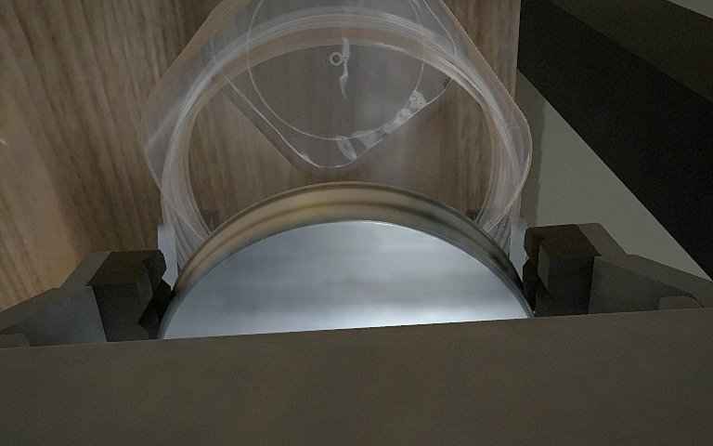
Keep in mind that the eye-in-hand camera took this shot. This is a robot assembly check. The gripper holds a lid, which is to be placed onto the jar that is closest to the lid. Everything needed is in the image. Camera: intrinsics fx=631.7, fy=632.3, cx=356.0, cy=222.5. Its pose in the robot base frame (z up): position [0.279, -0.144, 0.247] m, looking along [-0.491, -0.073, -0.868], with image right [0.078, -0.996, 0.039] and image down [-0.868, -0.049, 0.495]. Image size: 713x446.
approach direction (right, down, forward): [-0.04, -0.49, 0.87]
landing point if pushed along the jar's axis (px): (348, 334)
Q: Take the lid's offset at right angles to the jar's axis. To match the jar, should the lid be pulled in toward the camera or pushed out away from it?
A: Pulled in
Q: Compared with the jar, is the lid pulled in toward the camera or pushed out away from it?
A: Pushed out
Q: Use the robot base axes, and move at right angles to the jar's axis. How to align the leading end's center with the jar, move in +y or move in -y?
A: +y
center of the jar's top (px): (343, 218)
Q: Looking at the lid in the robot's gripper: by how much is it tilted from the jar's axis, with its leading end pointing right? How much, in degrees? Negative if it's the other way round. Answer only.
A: 1
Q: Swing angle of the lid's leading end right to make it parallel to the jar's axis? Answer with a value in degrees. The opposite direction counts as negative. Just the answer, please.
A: -1
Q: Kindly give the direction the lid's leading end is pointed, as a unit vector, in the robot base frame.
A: [-0.08, -0.02, -1.00]
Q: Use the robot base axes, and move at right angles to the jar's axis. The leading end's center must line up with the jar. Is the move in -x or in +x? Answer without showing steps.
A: +x
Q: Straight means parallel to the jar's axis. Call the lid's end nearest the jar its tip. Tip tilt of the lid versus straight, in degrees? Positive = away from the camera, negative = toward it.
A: +4°
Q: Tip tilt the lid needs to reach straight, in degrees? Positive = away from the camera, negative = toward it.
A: -4°
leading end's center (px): (349, 350)
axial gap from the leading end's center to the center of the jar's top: 5.3 mm
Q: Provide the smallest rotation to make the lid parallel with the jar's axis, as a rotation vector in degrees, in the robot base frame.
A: [1, -4, 0]
